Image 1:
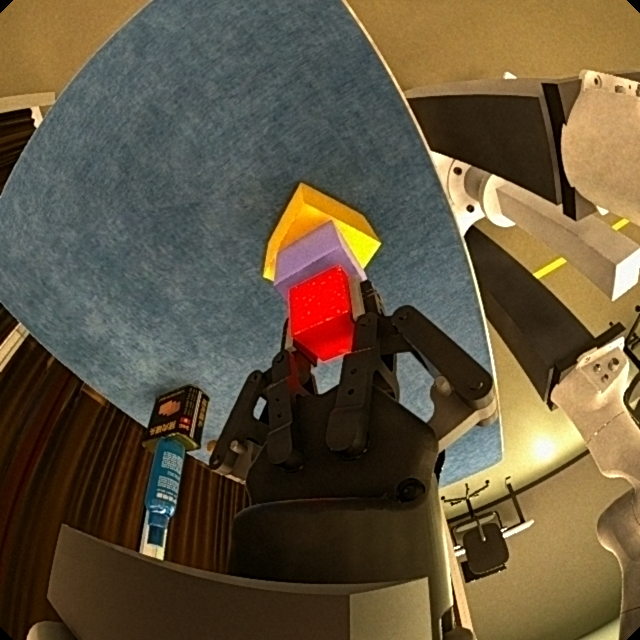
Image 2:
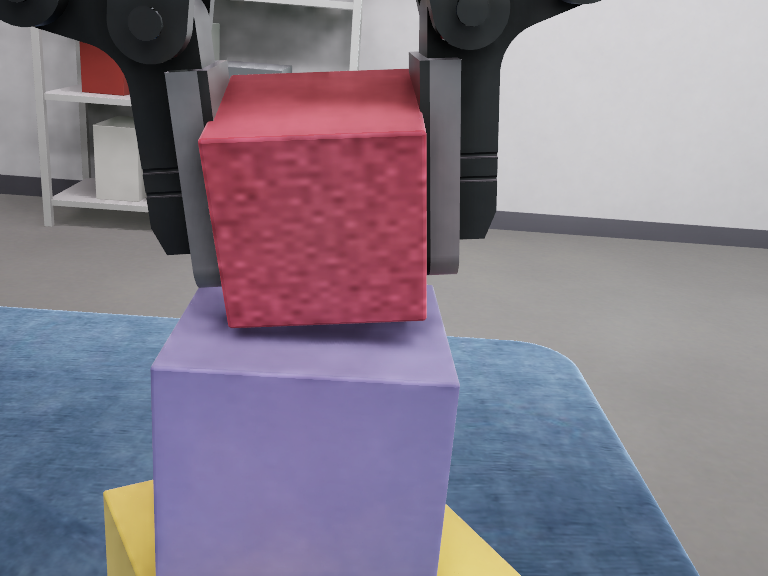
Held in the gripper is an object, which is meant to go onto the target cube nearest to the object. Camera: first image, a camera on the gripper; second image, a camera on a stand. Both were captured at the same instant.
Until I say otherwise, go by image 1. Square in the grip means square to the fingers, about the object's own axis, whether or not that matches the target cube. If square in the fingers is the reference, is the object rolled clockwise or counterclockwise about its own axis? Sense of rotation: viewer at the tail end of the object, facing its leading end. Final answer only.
Clockwise
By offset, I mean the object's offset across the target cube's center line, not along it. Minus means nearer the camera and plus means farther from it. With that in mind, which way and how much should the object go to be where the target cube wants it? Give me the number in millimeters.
+5 mm
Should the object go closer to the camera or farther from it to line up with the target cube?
Farther
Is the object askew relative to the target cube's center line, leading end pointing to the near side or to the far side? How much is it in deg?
14 deg to the near side
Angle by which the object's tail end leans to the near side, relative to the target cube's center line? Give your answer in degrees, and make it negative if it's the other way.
-14
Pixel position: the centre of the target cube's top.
[326, 294]
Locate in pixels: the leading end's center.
[327, 293]
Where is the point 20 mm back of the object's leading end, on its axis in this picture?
[331, 318]
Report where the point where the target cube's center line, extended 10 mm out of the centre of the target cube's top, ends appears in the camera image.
[328, 303]
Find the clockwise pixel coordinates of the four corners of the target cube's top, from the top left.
[272, 285], [341, 244], [377, 302], [314, 335]
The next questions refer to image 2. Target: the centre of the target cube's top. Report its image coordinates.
[315, 318]
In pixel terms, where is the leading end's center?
[331, 275]
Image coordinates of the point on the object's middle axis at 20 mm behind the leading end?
[323, 179]
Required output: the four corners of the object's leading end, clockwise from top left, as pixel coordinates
[252, 236], [415, 230], [426, 322], [228, 329]
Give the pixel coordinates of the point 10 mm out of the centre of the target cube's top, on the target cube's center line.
[317, 268]
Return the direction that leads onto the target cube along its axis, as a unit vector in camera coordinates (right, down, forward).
[-0.08, 0.94, 0.33]
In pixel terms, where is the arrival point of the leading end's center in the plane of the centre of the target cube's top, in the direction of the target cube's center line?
[329, 310]
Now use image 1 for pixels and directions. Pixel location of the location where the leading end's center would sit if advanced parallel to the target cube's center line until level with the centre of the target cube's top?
[326, 287]
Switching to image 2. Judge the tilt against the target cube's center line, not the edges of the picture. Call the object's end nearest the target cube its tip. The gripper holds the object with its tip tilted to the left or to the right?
The tip is tilted to the right.
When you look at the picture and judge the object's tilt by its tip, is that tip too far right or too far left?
The tip is too far right.
